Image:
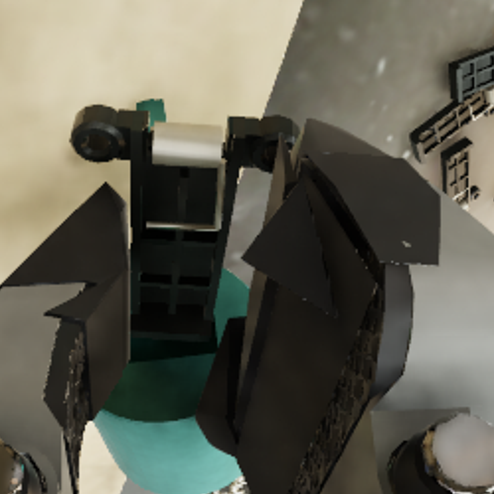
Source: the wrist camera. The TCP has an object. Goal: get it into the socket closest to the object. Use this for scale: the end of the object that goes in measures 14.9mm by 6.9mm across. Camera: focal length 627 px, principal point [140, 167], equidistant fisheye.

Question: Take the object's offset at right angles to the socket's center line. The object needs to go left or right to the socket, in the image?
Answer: Left
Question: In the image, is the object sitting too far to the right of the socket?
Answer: Yes
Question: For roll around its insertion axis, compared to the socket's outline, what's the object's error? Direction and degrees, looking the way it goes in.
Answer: Clockwise 6°
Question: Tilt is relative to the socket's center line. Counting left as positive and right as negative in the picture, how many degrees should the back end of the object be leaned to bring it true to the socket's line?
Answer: 9°
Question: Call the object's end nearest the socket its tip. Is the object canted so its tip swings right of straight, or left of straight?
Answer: Left
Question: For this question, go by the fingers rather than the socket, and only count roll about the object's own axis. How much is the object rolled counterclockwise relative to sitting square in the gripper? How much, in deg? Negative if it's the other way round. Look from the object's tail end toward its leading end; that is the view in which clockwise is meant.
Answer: -1
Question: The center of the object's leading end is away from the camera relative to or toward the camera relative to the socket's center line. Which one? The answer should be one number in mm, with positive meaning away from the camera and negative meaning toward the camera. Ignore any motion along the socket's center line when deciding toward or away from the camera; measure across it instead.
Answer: -1
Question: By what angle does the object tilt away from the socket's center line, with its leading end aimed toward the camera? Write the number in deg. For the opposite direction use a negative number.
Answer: -6
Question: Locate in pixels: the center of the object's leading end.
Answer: [170, 324]
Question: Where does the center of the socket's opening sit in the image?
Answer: [162, 332]
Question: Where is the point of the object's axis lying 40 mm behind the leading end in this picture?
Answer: [184, 174]
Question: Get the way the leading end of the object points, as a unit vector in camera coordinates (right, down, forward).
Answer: [-0.01, 0.70, 0.71]
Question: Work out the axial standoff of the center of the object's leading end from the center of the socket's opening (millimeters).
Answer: 4 mm
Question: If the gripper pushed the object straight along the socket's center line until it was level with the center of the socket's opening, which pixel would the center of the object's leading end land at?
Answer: [173, 334]
